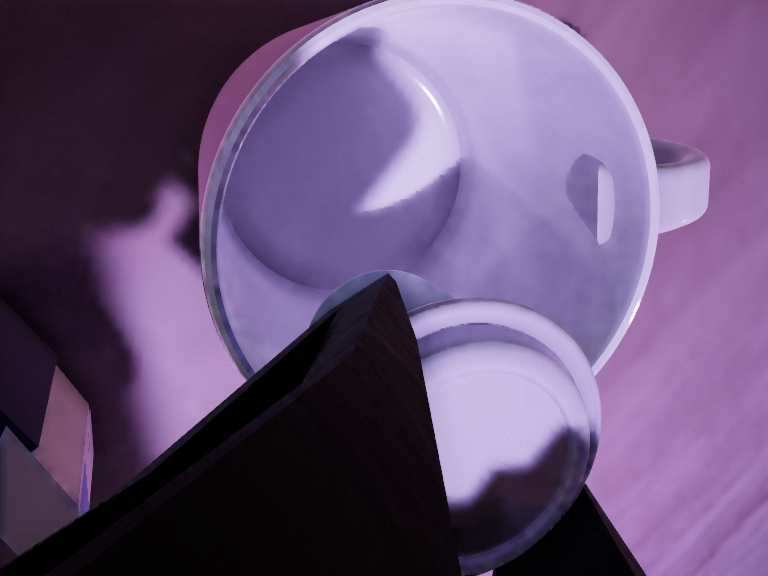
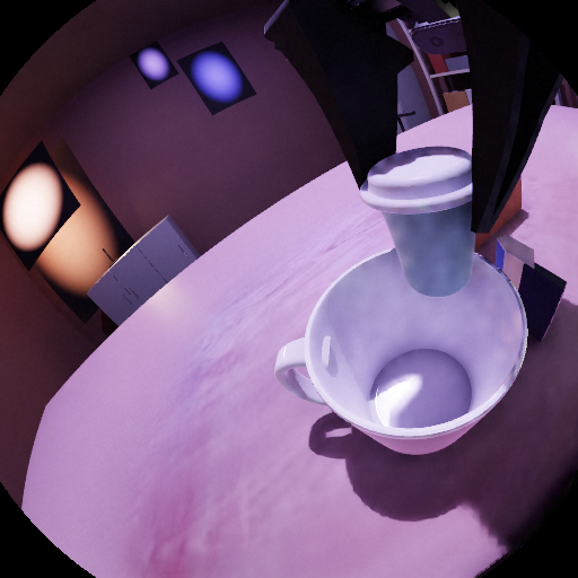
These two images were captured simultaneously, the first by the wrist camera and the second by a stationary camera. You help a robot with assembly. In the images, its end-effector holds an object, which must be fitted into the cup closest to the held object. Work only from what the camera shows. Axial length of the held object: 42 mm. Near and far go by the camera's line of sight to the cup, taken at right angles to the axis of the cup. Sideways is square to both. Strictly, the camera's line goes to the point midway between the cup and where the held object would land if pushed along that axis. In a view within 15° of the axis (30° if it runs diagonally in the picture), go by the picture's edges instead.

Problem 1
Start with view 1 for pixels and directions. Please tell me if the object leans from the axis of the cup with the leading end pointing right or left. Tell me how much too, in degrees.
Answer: 0°

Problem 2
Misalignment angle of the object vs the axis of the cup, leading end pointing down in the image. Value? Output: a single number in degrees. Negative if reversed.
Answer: 0

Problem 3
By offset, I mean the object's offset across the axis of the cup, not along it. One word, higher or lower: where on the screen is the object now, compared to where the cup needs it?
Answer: lower

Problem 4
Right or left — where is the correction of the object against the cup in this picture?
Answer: Right
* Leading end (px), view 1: (378, 339)
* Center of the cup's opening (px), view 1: (450, 247)
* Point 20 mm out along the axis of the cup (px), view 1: (500, 284)
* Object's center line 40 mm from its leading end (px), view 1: (470, 462)
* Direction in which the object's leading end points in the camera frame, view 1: [-0.28, -0.30, 0.91]
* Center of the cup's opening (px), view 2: (411, 313)
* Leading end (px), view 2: (438, 274)
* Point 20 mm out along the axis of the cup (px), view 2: (402, 266)
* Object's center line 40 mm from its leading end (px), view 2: (419, 165)
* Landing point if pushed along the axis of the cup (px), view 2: (438, 277)
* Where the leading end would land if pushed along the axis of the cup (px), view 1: (376, 337)

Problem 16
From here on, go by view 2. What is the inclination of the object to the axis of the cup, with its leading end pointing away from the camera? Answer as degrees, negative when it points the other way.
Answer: 0
